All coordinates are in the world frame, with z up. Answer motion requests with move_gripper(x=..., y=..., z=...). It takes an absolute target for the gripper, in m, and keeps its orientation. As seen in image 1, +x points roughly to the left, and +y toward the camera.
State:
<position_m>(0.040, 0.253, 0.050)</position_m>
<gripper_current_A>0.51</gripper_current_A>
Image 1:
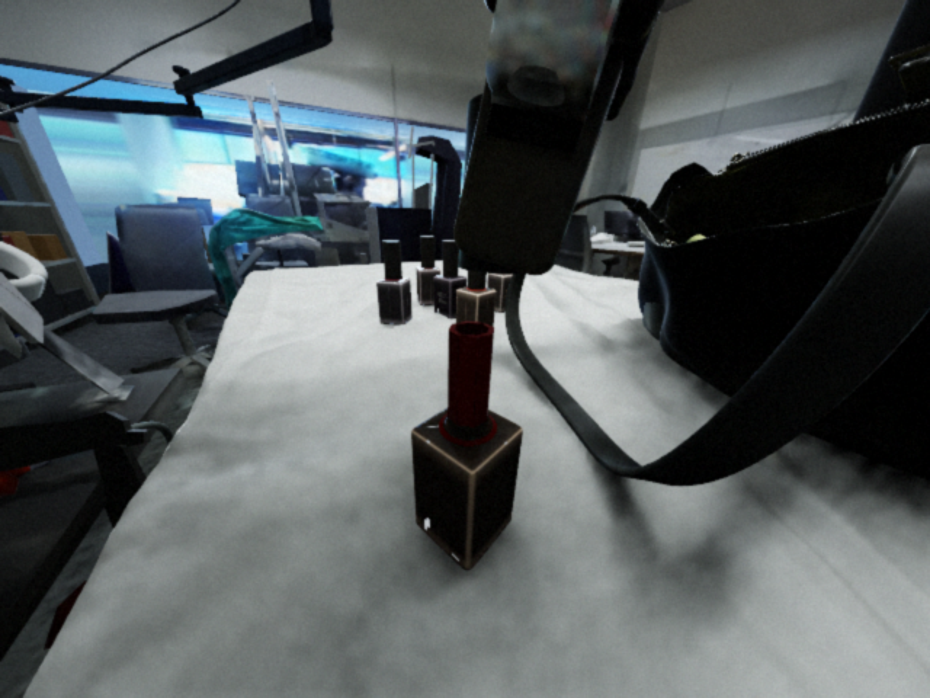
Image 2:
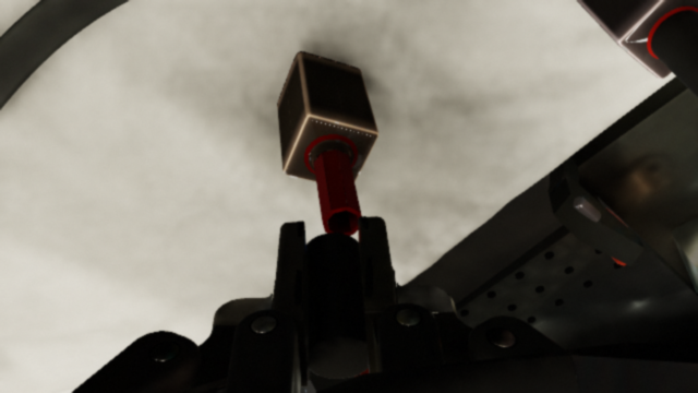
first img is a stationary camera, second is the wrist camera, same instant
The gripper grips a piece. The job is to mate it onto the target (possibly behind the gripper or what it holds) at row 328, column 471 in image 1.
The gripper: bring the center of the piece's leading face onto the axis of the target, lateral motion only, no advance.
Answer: move_gripper(x=0.044, y=0.257, z=0.050)
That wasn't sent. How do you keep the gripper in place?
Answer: move_gripper(x=0.040, y=0.253, z=0.050)
